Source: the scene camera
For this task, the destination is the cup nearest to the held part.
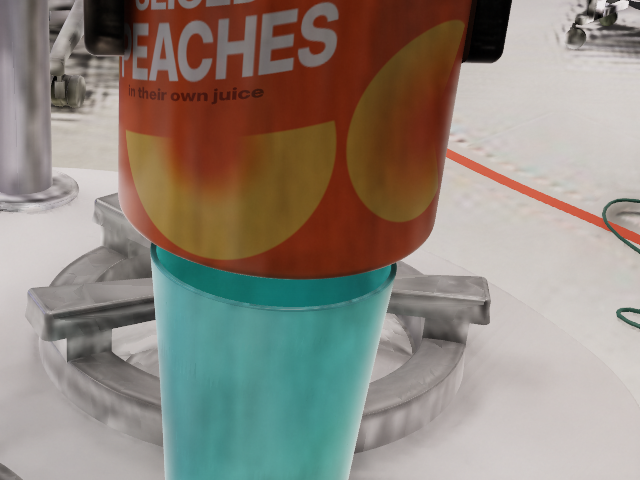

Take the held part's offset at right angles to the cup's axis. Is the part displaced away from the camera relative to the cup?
Yes

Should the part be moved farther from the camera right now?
No

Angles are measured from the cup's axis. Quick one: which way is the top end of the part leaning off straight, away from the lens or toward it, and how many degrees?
Toward the lens, 3.9°

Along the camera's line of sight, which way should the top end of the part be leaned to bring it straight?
Away from the camera
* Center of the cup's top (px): [274, 250]
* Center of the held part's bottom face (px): [278, 203]
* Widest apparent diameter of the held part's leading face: 315 px
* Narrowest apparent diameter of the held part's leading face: 139 px
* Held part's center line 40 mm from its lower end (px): [294, 13]
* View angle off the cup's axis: 65.3 deg
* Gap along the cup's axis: 4.8 mm
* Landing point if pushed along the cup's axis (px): [276, 224]
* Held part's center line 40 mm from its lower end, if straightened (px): [294, 10]
